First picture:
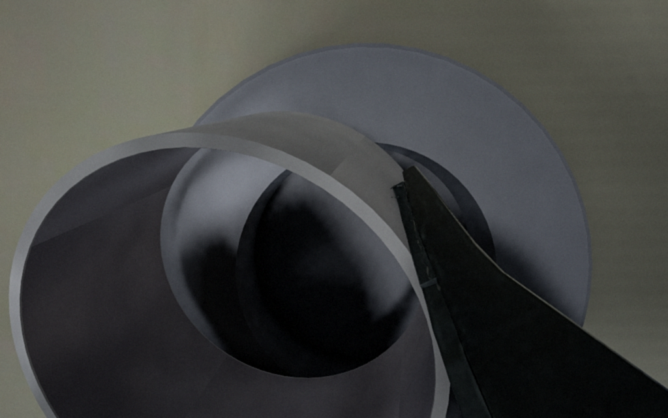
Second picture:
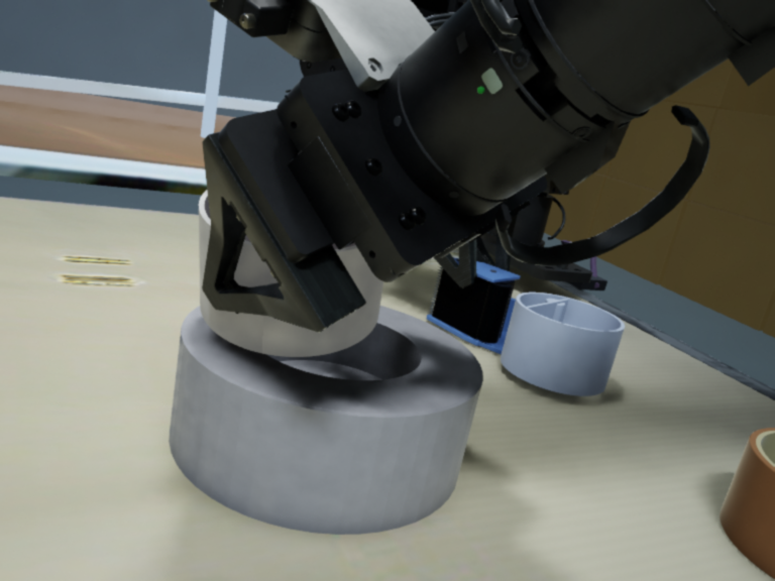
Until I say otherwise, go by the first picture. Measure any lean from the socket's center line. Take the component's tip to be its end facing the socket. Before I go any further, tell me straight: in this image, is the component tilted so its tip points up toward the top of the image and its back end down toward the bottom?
Yes

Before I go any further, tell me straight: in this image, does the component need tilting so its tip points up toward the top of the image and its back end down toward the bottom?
No

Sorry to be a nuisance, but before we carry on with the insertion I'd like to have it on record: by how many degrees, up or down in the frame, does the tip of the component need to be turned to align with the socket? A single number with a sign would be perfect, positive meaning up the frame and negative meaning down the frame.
-11°

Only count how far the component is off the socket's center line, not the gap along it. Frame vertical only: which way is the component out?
Toward the top

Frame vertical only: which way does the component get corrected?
Toward the bottom

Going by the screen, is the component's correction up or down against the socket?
The correction is down on the screen.

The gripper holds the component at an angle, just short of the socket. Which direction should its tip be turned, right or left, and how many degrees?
Left, 9 degrees

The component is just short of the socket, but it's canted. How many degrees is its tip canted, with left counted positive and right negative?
-9°

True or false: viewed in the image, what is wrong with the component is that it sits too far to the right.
False
